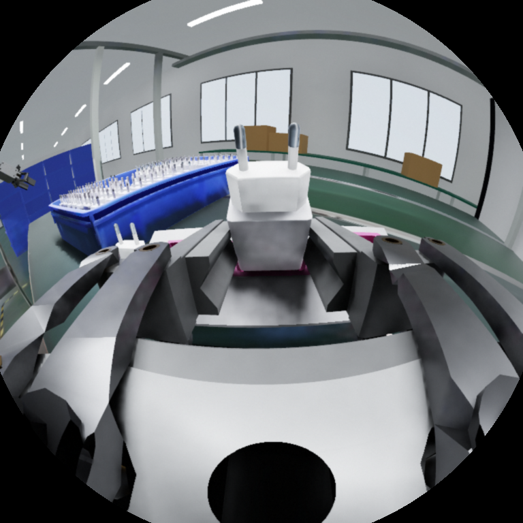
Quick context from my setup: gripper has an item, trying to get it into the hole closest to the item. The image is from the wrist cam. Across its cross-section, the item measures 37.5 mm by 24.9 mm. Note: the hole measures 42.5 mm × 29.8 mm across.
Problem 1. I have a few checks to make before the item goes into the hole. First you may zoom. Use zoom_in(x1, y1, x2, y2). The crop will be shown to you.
zoom_in(180, 50, 420, 290)
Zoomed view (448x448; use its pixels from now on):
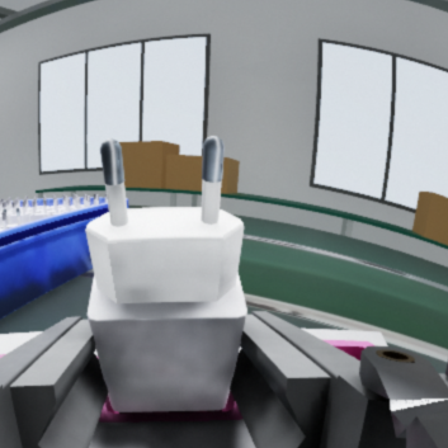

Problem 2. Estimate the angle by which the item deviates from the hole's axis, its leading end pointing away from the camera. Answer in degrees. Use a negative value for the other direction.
3

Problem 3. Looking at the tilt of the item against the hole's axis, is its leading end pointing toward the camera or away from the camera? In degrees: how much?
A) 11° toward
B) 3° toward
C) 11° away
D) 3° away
D

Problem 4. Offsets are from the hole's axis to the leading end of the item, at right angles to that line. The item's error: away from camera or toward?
Toward the camera.

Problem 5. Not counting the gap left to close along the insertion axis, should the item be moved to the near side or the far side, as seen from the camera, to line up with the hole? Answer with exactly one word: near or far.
far

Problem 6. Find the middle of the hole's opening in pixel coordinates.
[169, 376]

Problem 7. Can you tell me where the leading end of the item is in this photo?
[168, 380]

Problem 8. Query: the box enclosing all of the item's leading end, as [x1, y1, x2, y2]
[110, 351, 227, 413]

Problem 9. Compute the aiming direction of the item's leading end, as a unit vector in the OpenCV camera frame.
[0.05, 0.54, 0.84]

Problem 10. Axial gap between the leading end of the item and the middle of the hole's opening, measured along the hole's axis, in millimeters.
1.0 mm

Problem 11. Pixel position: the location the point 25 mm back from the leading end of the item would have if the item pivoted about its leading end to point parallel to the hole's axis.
[169, 326]

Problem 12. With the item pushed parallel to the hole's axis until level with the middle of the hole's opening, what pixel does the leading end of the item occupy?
[168, 382]

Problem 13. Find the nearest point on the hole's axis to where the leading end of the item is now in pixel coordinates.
[169, 374]
